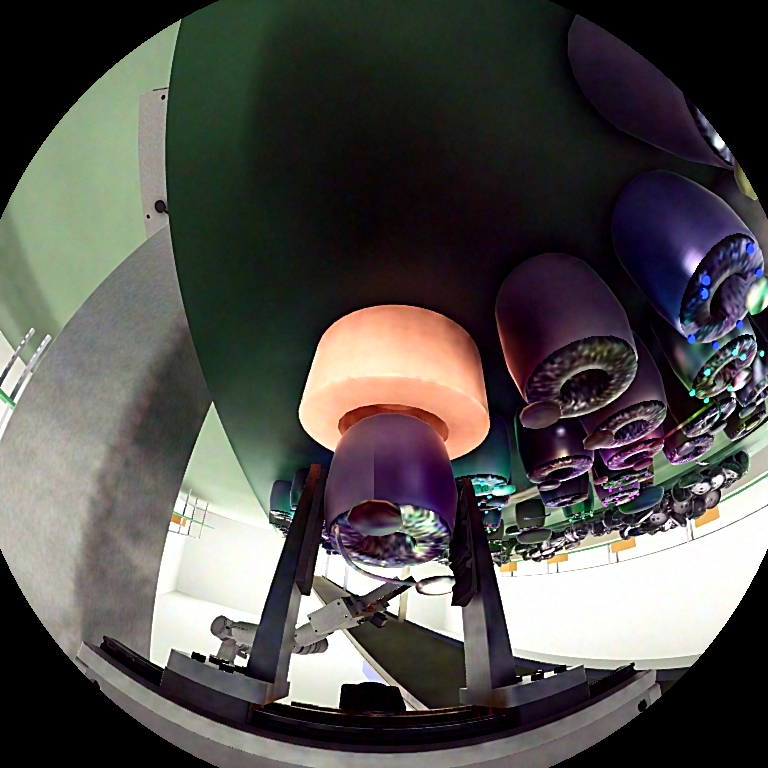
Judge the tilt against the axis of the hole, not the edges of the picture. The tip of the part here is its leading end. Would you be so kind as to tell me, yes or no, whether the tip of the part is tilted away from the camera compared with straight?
Yes

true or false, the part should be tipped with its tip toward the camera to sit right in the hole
true

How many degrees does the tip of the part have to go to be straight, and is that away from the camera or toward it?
24°, toward the camera

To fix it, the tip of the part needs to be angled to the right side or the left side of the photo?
It needs to be angled to the right side.
